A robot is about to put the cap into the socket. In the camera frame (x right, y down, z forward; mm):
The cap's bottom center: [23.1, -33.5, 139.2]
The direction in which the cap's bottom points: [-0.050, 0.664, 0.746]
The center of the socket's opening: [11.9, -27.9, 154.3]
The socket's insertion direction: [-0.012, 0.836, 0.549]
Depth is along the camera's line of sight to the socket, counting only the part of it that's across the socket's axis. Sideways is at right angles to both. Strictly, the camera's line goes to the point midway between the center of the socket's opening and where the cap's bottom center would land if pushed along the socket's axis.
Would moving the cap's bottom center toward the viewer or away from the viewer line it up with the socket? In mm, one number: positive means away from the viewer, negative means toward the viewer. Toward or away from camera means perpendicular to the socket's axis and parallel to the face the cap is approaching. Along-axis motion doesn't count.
+8
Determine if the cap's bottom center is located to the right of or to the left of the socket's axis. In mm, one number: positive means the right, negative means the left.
+12
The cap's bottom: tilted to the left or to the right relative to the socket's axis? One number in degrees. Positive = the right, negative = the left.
-4
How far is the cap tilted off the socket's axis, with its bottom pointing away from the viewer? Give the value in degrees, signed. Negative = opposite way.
+15
